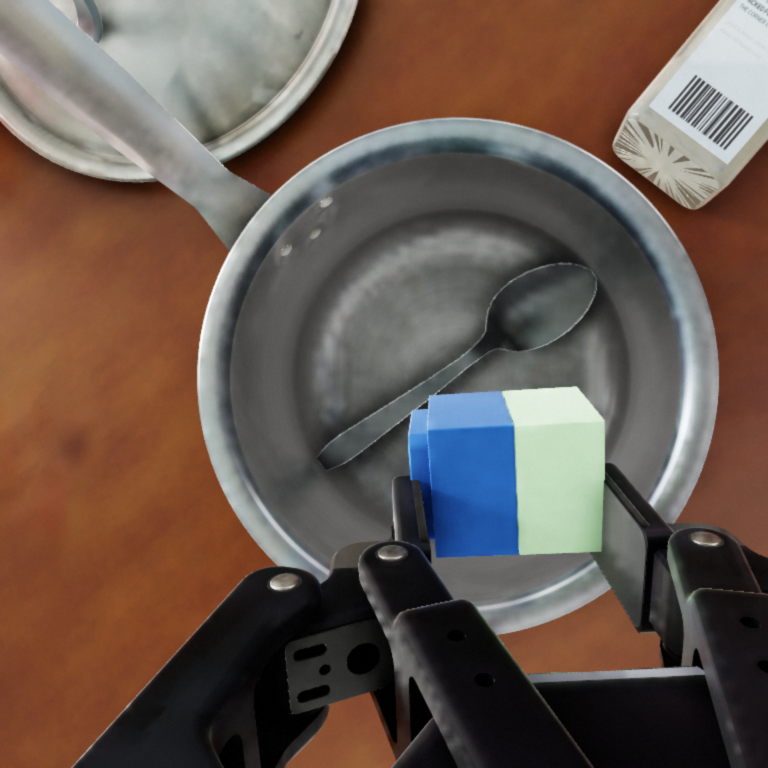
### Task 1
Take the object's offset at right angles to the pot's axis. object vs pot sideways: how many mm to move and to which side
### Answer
18.2 mm, left

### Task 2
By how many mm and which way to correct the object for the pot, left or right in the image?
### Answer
18.2 mm left

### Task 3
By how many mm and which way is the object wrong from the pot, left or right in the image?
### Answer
18.2 mm right

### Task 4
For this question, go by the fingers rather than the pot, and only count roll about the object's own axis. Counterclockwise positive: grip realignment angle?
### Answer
-2°

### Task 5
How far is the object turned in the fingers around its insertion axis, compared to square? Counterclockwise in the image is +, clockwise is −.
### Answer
2°

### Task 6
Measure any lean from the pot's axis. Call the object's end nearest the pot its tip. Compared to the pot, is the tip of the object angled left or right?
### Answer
Left.

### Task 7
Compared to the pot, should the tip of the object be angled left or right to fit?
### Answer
Right.

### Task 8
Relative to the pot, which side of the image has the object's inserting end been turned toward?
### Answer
Left

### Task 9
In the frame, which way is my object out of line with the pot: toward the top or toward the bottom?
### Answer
bottom

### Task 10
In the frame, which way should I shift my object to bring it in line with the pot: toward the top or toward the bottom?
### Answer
top

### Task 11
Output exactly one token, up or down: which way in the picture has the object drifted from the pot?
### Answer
down

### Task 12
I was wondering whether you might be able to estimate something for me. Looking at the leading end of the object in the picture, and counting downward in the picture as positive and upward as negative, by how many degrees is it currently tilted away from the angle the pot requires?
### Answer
-13°

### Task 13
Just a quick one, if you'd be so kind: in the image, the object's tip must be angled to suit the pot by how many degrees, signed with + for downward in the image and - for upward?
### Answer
+13°
